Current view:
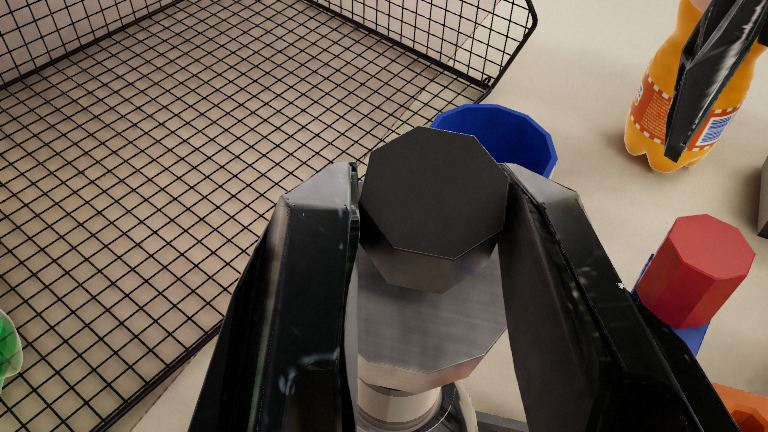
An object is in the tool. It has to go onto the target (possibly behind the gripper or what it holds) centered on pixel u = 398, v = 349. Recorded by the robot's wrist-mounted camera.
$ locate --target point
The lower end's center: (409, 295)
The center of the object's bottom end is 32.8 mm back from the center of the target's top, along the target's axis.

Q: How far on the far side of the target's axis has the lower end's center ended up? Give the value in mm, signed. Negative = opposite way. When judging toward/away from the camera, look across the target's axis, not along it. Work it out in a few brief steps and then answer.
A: Lower end at (409, 295), target at (398, 349)
Gap along the axis ≈ 32.8 mm
Pushed straight on, it lands at (399, 370)
Its miss has a component of 19.9 px to the near side
Scale that way ≈ 3.68 px/mm
Offset = 19.9 / 3.68 = 5.4 mm
Answer: -5.4
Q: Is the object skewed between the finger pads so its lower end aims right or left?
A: Left
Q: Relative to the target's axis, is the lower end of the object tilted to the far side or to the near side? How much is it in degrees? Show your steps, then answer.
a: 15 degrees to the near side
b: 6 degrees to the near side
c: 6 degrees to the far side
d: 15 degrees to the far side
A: If it were straight, the object would be seen about 34° from end-on
It's seen about 19° from end-on
Its rear end leans 34 - 19 = 15° to the near side, so its lower end points to the far side
Answer: d
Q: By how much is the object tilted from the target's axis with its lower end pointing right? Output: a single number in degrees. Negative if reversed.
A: -2
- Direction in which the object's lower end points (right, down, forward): [-0.04, 0.43, 0.90]
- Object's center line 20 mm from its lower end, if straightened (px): (418, 234)
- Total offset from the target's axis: 5.5 mm
